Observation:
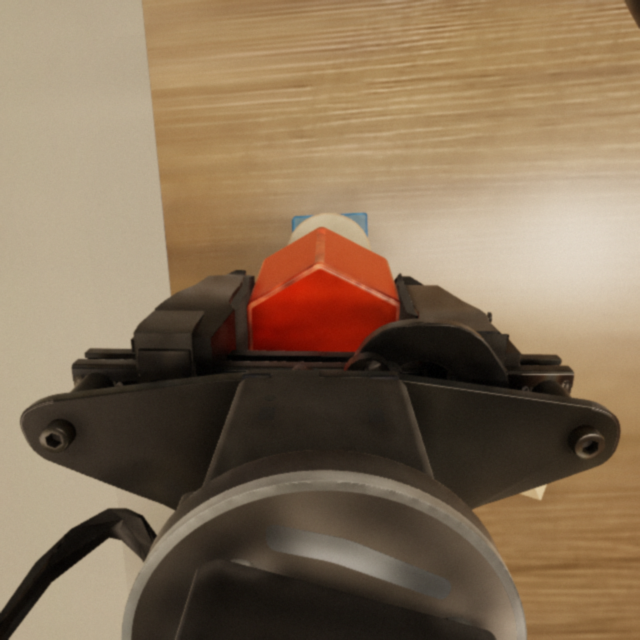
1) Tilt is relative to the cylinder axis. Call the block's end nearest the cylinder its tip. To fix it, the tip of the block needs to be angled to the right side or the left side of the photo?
It needs to be angled to the right side.
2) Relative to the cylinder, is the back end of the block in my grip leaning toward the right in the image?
Yes
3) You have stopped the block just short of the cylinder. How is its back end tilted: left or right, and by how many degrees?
Right, 2°
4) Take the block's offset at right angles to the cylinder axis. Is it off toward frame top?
No
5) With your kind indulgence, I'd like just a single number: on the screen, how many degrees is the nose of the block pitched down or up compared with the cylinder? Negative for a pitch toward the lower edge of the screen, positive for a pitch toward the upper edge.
+13°
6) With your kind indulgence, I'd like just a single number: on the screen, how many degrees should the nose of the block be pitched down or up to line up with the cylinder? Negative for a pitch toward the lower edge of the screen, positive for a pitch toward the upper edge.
-13°
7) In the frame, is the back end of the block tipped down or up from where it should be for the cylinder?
down
